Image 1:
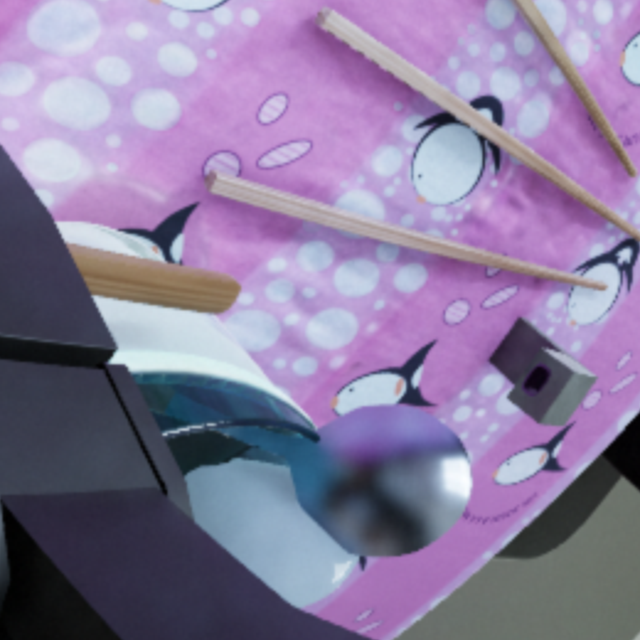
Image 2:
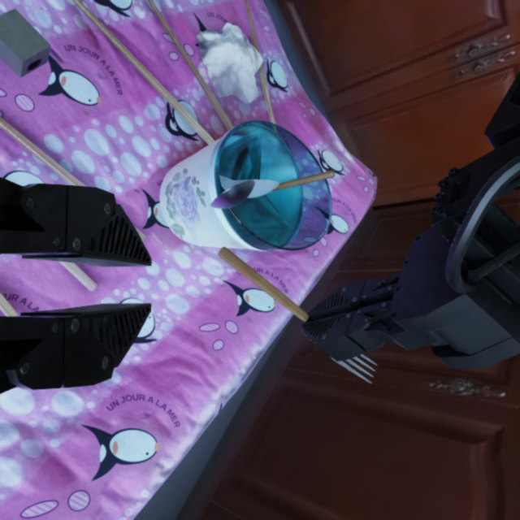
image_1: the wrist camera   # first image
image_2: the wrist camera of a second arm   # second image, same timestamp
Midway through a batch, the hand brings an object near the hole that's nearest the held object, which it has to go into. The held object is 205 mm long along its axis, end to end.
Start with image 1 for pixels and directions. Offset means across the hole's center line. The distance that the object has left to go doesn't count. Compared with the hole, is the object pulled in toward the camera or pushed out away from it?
Pulled in

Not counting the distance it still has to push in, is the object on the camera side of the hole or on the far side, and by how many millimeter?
On the camera side, 2 mm.

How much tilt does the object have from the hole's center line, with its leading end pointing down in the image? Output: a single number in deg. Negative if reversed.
-5

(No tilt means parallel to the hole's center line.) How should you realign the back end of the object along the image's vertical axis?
Tilt it up

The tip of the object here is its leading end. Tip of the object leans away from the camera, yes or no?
Yes

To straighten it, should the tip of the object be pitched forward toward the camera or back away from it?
The tip should be pitched forward toward the camera.

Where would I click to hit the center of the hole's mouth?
[536, 379]

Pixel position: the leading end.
[230, 295]

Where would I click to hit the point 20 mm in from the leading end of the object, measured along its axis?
[177, 286]

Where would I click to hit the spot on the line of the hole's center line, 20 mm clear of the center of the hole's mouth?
[517, 375]

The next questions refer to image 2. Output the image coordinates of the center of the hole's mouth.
[34, 64]

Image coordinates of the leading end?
[220, 249]

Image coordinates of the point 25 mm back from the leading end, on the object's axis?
[241, 266]

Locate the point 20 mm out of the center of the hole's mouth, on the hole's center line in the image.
[56, 87]

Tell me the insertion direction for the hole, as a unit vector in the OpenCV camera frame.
[-0.66, -0.68, -0.32]

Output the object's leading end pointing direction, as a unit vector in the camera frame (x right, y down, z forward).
[-0.75, -0.62, -0.24]

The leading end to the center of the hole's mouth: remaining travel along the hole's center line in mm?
198 mm

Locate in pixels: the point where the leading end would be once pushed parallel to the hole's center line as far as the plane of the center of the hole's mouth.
[33, 64]

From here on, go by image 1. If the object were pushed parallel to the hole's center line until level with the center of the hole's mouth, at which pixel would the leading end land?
[541, 379]
